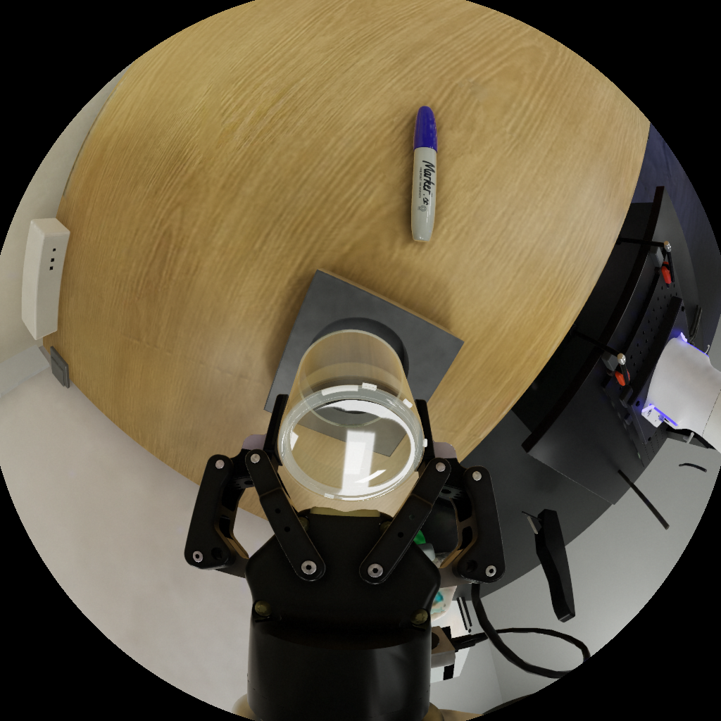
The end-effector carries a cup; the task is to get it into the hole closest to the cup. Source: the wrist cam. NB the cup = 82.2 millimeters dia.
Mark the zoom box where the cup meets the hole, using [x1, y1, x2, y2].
[250, 290, 480, 520]
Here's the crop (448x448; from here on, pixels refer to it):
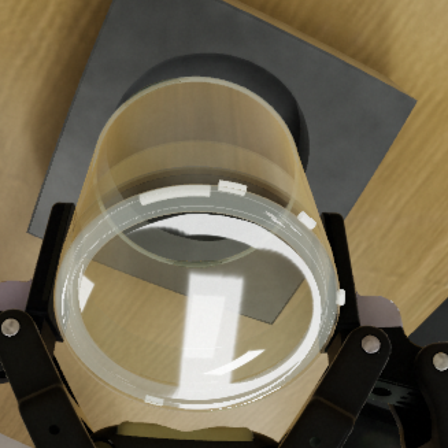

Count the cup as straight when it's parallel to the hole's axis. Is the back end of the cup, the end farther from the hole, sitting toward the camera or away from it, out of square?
Toward the camera

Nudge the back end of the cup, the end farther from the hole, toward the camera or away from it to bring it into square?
Away from it

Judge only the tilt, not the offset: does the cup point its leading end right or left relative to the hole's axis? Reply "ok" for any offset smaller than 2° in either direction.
ok

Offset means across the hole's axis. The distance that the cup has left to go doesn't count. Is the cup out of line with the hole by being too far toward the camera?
No

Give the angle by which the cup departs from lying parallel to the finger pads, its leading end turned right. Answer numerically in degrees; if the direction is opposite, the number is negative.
-2.3

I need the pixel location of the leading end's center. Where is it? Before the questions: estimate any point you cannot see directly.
(194, 177)

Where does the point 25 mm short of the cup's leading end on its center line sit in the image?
(194, 207)

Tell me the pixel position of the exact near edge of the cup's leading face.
(196, 74)

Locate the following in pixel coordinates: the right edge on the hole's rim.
(308, 156)

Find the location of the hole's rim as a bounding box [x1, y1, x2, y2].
[107, 53, 309, 240]

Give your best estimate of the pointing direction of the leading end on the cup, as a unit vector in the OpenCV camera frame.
[-0.04, -0.34, 0.94]

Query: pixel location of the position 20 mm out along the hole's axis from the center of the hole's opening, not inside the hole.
(207, 174)

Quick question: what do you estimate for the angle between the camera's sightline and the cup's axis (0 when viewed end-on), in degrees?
24.3°

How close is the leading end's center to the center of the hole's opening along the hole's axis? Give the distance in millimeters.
15.1 mm

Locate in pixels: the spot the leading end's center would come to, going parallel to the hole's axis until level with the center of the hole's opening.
(195, 162)
